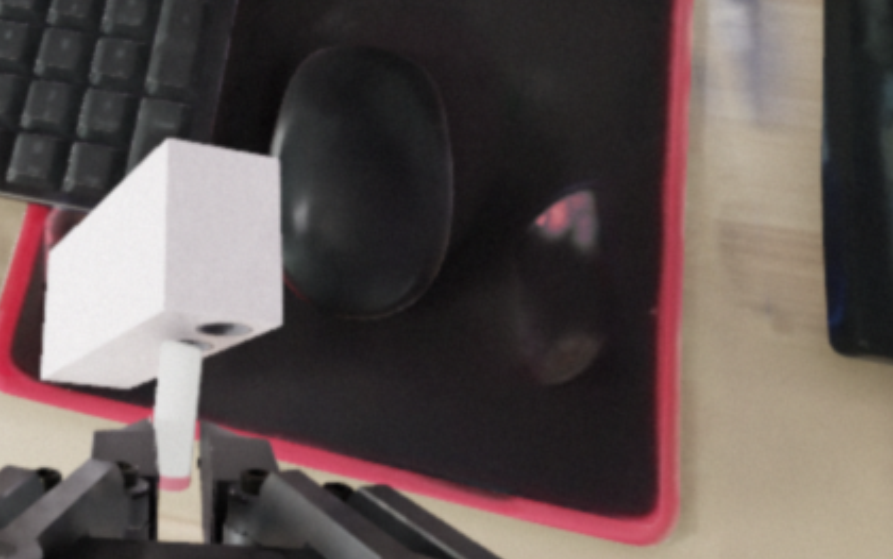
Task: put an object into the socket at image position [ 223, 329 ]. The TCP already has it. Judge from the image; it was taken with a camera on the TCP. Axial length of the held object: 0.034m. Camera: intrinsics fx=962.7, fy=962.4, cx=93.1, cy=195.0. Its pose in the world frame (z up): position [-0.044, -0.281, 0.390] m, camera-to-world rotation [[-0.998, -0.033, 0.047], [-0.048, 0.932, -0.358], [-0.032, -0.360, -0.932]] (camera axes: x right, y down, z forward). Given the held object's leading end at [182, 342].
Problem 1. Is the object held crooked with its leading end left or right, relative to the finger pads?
Right

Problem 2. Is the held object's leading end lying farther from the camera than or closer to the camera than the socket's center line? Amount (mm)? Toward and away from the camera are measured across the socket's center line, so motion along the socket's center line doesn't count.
Farther, 6.3 mm

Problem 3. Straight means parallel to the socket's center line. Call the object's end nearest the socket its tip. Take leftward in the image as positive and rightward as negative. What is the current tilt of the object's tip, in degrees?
-5°

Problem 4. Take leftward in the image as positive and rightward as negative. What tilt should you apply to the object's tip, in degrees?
5°

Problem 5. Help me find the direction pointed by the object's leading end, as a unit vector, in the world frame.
[-0.07, -0.96, 0.26]

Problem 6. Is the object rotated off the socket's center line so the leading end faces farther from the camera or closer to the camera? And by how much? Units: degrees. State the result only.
Closer, 15 degrees

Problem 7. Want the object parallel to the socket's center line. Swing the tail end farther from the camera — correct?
No

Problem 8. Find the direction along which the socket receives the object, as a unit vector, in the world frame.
[0.00, -1.00, 0.00]

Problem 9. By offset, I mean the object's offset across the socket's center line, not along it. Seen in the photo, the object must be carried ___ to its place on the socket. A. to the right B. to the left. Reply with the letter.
A
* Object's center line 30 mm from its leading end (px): [169, 471]
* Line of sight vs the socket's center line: 77 degrees
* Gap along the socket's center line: 1.9 mm
